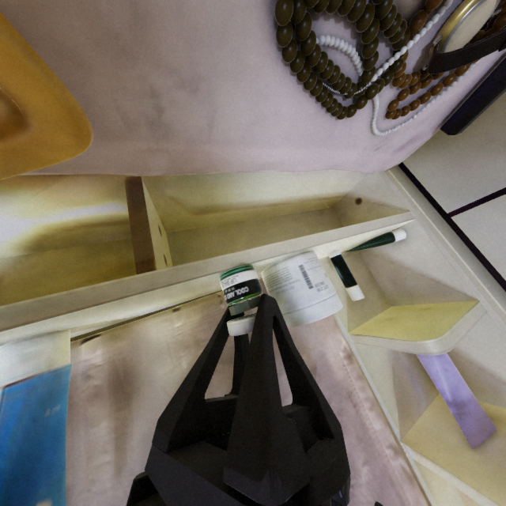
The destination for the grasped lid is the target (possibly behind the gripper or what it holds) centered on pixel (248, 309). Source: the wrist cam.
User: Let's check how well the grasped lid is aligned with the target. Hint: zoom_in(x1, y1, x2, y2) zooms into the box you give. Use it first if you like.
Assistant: zoom_in(190, 250, 290, 350)
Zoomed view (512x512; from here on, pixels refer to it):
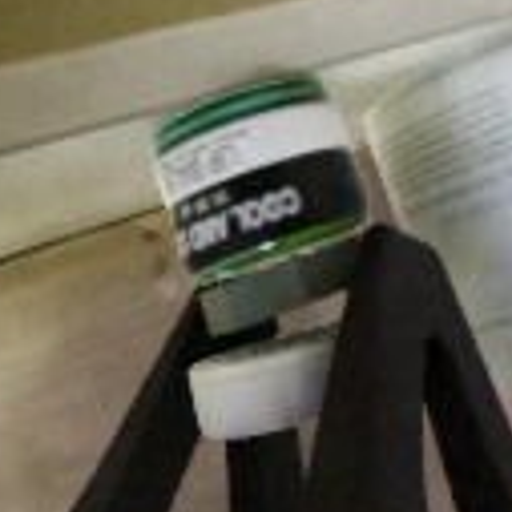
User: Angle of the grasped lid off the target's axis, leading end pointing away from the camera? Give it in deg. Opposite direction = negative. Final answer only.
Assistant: 1
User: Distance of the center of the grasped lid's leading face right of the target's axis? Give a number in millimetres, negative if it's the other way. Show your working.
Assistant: Leading end at (298, 336), target at (301, 303)
Gap along the axis ≈ 4.3 mm
Pushed straight on, it lands at (289, 307)
Its miss has a component of 12.5 px left
Scale that way ≈ 6.86 px/mm
Offset = 12.5 / 6.86 = 1.8 mm
Answer: -1.8
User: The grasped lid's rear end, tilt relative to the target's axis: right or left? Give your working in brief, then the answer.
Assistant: Leading end at (298, 336)
10 mm back along its center line: (315, 410)
If it were straight, that would be at (321, 407)
The difference has a component of 6.6 px left
At about 7.14 px/mm, that's 6.6 / 7.14 = 0.9 mm
Its rear end leans asin(0.9 / 10) = 5° that way, so its leading end points right
Answer: left
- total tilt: 5 deg
